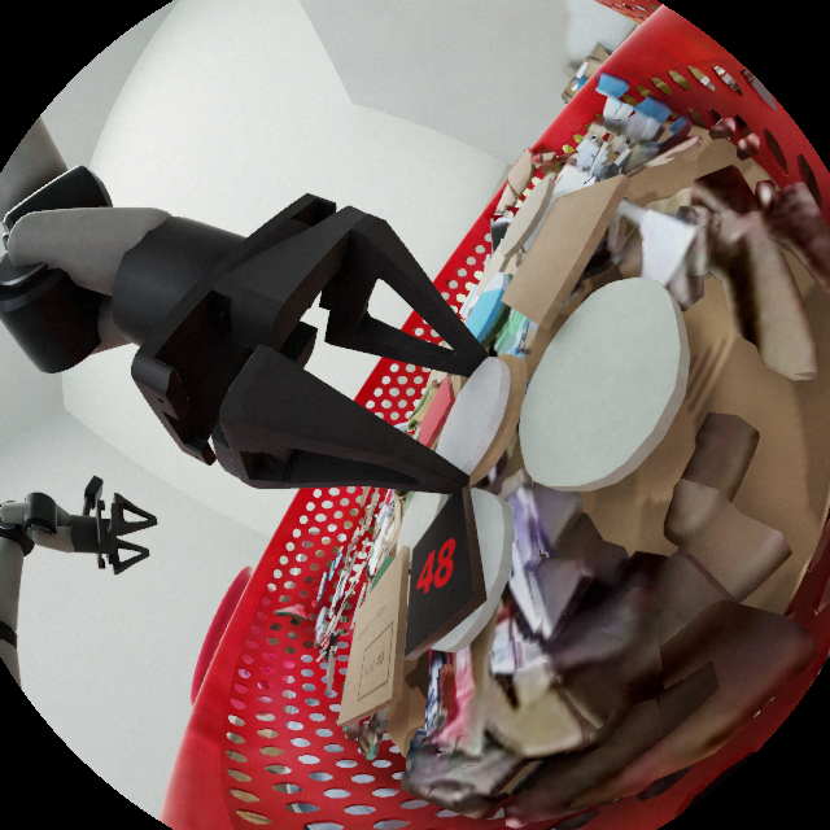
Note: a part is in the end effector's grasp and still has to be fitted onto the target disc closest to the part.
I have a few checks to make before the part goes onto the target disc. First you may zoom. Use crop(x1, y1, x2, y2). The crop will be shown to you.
crop(370, 290, 630, 550)
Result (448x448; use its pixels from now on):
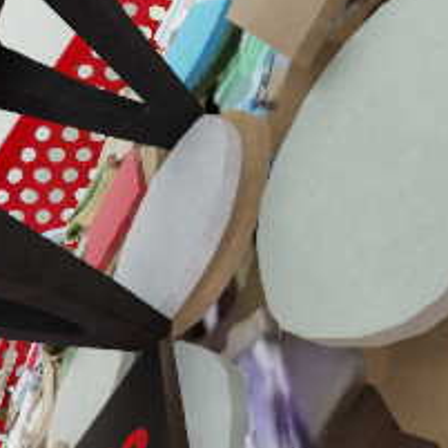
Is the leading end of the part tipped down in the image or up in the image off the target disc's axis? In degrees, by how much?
0°
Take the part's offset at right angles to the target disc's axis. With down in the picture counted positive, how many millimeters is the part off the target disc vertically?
2 mm
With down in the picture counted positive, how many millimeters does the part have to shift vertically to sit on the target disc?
-2 mm
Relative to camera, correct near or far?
Far
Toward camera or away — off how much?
2 mm toward the camera.
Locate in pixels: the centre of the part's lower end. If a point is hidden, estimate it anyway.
[178, 225]
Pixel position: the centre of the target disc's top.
[187, 218]
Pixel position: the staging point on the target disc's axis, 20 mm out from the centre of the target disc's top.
[111, 183]
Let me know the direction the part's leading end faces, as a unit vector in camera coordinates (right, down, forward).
[0.90, 0.41, 0.15]
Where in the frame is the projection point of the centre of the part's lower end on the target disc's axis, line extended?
[179, 214]
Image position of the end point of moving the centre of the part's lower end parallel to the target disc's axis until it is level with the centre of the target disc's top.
[186, 228]
